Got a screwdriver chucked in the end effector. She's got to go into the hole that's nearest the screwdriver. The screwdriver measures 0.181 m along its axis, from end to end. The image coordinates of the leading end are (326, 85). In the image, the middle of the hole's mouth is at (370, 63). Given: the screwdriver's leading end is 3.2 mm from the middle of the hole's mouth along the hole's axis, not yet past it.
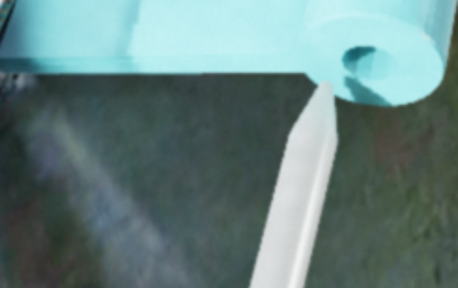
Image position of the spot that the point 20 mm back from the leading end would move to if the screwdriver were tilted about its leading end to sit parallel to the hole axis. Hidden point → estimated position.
(295, 230)
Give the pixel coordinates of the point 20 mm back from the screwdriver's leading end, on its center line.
(290, 224)
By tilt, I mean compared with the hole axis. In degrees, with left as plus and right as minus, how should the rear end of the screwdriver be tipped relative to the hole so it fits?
-2°
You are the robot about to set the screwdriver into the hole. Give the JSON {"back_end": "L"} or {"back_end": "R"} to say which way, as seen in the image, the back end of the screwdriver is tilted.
{"back_end": "L"}
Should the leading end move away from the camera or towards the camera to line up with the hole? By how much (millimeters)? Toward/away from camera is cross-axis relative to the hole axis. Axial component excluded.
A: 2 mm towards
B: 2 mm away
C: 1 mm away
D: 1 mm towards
A
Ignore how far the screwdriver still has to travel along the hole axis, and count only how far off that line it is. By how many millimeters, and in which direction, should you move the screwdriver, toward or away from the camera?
2 mm toward the camera
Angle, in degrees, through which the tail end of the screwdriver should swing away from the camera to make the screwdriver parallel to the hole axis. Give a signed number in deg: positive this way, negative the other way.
3
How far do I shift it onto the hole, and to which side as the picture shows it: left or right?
4 mm to the right
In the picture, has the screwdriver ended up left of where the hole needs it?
Yes
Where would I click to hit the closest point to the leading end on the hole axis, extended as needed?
(365, 85)
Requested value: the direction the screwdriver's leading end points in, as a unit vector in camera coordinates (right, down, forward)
[0.24, -0.81, 0.53]
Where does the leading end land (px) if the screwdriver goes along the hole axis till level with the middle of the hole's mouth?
(331, 63)
